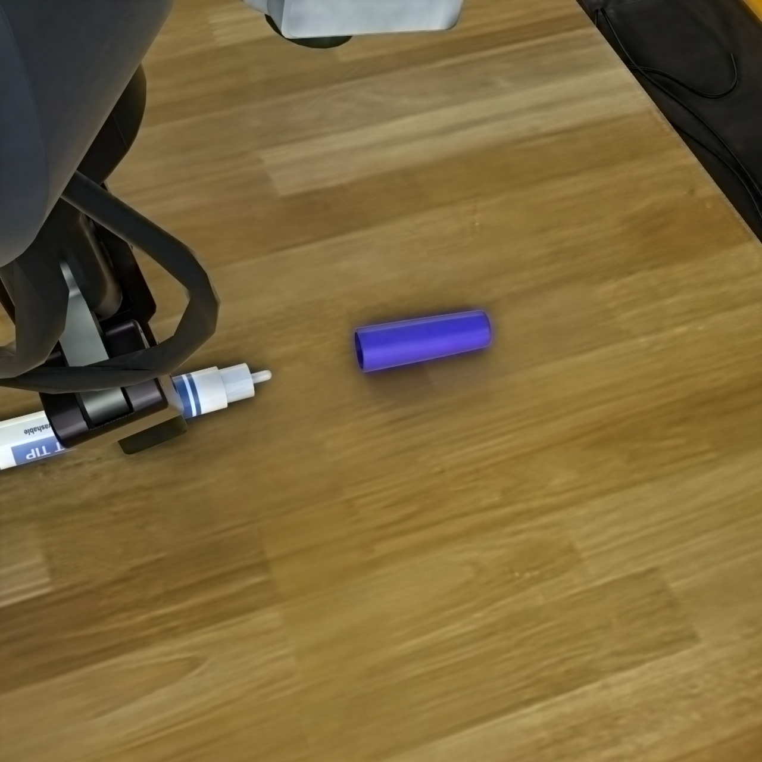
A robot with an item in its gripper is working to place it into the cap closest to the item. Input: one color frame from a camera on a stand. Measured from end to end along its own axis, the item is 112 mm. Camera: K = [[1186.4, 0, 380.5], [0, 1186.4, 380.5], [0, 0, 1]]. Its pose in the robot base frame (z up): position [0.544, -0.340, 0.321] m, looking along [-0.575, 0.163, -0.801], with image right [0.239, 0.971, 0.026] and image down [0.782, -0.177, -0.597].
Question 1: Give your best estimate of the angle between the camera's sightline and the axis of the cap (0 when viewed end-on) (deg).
81°
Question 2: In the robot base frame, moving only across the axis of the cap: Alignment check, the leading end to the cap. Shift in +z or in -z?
+z
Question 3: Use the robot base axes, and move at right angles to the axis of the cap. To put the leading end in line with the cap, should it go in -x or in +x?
-x
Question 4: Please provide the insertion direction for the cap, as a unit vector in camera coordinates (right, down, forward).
[0.97, -0.18, 0.16]
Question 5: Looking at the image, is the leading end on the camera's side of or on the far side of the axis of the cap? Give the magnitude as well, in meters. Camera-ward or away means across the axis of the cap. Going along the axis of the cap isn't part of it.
Unclear from this view: probably between 0.0050 m to the camera's side and 0.0050 m to the far side. A closer look or another angle would help.
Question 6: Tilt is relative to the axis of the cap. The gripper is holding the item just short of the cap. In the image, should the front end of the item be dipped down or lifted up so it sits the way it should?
down
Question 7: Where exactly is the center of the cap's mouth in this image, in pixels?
x=359, y=350
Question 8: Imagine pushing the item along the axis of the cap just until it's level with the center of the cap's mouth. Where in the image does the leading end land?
x=359, y=358
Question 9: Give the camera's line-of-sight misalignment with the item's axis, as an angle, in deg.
80°
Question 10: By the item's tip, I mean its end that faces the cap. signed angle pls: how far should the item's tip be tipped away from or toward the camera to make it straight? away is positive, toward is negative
-6°
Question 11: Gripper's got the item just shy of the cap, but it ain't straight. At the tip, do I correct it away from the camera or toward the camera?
Toward
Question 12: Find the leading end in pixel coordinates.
x=271, y=373
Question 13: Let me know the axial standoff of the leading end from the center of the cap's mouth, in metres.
0.0302 m
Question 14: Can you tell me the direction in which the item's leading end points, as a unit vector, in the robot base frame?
[-0.13, 0.99, -0.03]
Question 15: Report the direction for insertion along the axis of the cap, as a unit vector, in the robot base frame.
[0.00, 1.00, 0.00]
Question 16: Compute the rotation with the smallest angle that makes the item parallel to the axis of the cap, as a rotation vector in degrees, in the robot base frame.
[2, 0, -7]
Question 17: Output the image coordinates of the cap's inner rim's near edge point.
x=361, y=349
